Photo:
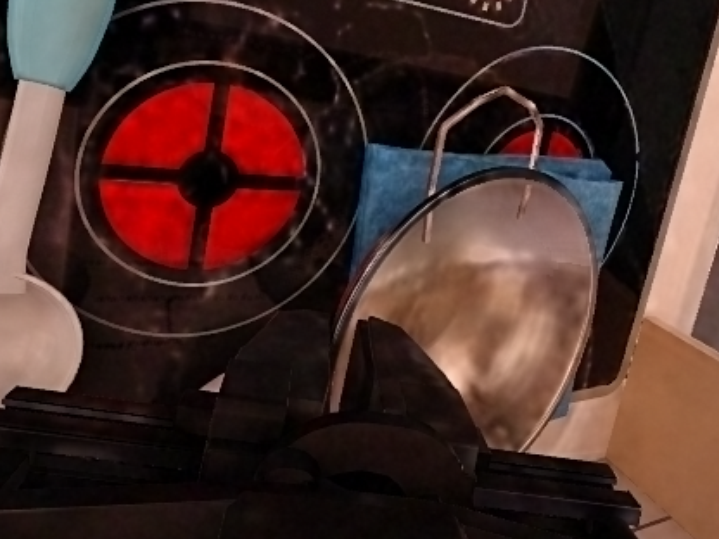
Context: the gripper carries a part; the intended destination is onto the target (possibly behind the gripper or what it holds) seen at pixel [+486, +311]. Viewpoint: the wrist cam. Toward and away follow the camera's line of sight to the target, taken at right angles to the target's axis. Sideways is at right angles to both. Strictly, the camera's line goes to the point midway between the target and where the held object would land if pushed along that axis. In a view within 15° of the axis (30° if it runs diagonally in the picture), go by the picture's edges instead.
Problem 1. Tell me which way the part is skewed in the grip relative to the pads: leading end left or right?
Left
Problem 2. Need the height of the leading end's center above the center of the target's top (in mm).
6
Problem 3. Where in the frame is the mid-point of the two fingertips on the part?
(335, 353)
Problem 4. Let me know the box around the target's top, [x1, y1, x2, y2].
[316, 147, 628, 486]
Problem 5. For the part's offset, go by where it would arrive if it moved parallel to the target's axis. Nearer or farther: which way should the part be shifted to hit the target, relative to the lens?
Farther
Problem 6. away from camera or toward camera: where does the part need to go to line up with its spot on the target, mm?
away from camera, 32 mm
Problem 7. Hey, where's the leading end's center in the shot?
(419, 301)
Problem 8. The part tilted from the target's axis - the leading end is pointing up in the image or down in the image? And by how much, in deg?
5.8° down
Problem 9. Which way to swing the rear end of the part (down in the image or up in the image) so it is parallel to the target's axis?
Down
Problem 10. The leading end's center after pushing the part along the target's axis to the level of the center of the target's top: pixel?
(410, 293)
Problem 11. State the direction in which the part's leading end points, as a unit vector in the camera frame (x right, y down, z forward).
[-0.58, -0.20, 0.79]
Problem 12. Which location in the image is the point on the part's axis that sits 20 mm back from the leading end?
(462, 331)
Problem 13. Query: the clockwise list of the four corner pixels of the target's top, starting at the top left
(373, 147), (628, 167), (565, 427), (316, 486)
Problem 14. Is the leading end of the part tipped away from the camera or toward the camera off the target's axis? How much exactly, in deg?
5.4° toward
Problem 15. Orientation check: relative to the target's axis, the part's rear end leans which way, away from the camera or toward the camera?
Away
